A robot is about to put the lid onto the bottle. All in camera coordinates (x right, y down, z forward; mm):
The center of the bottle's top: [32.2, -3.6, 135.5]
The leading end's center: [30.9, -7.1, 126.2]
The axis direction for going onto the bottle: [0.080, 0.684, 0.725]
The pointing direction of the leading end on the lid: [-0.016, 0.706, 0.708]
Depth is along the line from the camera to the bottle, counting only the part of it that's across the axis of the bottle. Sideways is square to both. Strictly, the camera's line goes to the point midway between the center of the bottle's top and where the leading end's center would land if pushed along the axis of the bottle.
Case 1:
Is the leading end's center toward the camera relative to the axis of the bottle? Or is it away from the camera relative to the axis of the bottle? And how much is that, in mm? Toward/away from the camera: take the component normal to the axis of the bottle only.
toward, 4 mm
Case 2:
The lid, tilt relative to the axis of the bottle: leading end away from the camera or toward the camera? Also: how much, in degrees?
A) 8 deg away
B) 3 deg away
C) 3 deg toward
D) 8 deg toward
C
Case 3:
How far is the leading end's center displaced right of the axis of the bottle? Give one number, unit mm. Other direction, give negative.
0
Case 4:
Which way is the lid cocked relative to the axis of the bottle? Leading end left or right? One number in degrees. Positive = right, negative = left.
-5
